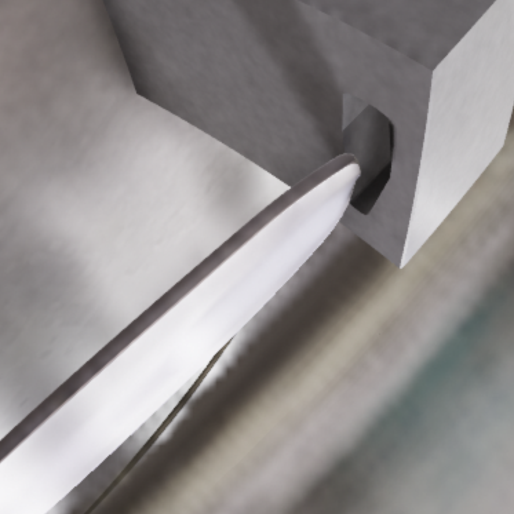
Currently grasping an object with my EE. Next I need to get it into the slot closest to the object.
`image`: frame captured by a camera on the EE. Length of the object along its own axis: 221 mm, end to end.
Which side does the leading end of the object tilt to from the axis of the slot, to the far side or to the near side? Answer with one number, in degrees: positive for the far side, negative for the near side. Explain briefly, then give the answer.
If it were straight, the object would be seen about 57° from end-on
It's seen about 52° from end-on
Its tail end leans 57 - 52 = 5° to the near side, so its leading end points to the far side
Answer: 5
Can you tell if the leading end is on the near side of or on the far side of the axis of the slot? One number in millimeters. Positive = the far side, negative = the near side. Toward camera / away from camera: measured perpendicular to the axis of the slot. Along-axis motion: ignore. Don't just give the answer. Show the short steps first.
Leading end at (357, 170), slot at (365, 163)
Gap along the axis ≈ 0.4 mm
Pushed straight in, it lands at (359, 168)
Its miss has a component of 8.2 px to the far side
Scale that way ≈ 4.37 px/mm
Offset = 8.2 / 4.37 = 1.9 mm
Answer: 1.9
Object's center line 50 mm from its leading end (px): (68, 460)
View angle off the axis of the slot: 56°
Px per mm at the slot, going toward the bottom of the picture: 8.8
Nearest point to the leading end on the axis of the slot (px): (363, 165)
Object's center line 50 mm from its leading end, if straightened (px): (64, 458)
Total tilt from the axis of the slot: 5°
